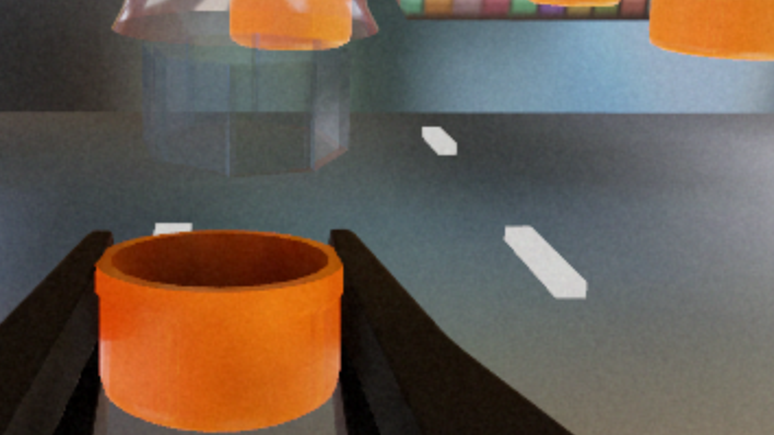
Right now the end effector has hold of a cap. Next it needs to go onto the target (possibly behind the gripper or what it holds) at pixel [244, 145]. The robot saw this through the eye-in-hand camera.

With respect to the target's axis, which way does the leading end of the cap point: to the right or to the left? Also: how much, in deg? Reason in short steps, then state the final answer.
Leading end at (220, 256)
10 mm back along its center line: (220, 335)
If it were straight, that would be at (220, 329)
The difference has a component of 0.3 px to the right
At about 7.78 px/mm, that's 0.3 / 7.78 = 0.0 mm
Its rear end leans asin(0.0 / 10) = 0° that way
So: 0°
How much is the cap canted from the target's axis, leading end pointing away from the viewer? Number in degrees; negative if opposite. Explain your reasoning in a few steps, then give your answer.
Leading end at (220, 256)
10 mm back along its center line: (220, 335)
If it were straight, that would be at (220, 329)
The difference has a component of 6.8 px toward the viewer
At about 3.96 px/mm, that's 6.8 / 3.96 = 1.7 mm
Its rear end leans asin(1.7 / 10) = 10° that way, so its leading end points away from the viewer
So: 10
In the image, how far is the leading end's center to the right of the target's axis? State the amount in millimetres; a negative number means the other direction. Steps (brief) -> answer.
Leading end at (220, 256), target at (244, 145)
Gap along the axis ≈ 14.0 mm
Pushed straight on, it lands at (220, 150)
Its miss has a component of 23.3 px to the left
Scale that way ≈ 7.92 px/mm
Offset = 23.3 / 7.92 = 2.9 mm
So: -2.9
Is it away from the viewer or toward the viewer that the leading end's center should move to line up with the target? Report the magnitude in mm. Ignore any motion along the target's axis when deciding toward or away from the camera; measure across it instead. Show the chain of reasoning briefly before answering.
Leading end at (220, 256), target at (244, 145)
Gap along the axis ≈ 14.0 mm
Pushed straight on, it lands at (220, 150)
Its miss has a component of 5.3 px toward the viewer
Scale that way ≈ 2.24 px/mm
Offset = 5.3 / 2.24 = 2.4 mm
So: Away, 2.4 mm
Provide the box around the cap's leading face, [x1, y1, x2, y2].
[95, 230, 344, 292]
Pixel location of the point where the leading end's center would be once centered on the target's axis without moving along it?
(243, 249)
